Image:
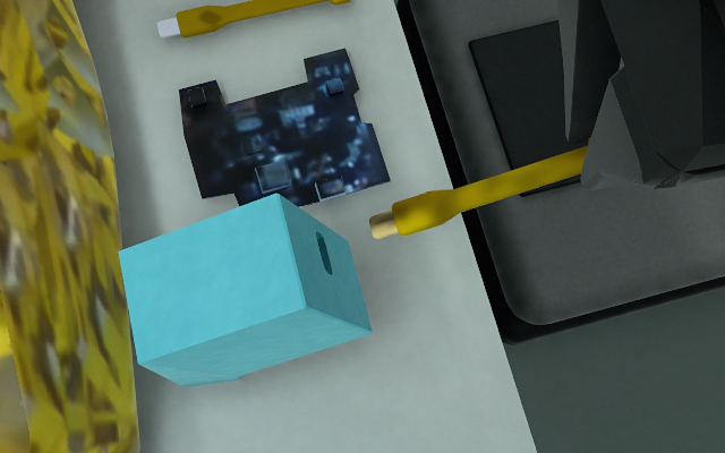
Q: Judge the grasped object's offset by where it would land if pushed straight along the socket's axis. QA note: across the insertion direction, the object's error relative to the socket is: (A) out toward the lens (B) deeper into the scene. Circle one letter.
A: B
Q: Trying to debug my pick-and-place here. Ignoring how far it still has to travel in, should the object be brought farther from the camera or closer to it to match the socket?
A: Closer
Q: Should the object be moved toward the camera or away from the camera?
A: toward the camera
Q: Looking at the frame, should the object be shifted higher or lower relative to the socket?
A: Lower
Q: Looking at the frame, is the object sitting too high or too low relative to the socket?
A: Too high
